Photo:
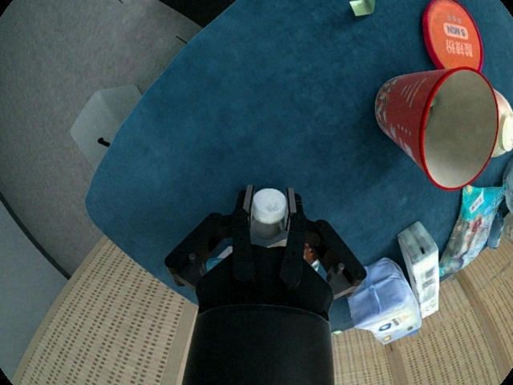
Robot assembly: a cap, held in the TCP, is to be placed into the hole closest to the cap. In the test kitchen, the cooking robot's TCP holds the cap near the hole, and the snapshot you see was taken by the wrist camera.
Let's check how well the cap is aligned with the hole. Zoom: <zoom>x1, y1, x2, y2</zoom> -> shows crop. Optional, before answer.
<zoom>210, 180, 310, 280</zoom>
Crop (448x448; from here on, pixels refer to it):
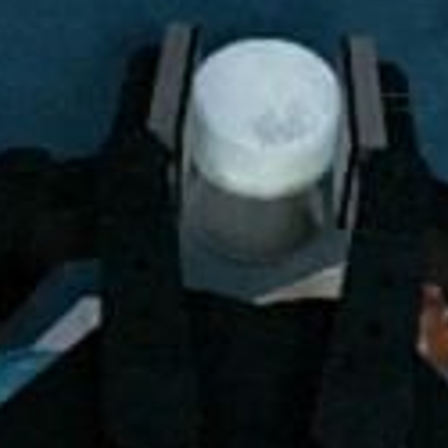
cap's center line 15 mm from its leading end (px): (266, 93)
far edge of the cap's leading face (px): (267, 88)
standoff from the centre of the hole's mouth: 21.9 mm
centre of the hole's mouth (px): (255, 205)
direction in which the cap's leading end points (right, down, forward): [-0.01, 0.70, 0.71]
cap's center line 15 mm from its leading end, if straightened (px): (267, 90)
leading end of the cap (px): (262, 141)

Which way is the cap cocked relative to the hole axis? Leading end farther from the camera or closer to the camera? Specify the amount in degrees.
farther, 3 degrees
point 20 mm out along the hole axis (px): (261, 146)
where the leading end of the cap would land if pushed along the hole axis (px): (255, 205)
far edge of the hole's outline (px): (260, 154)
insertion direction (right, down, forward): [-0.03, 0.74, 0.68]
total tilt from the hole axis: 3 degrees
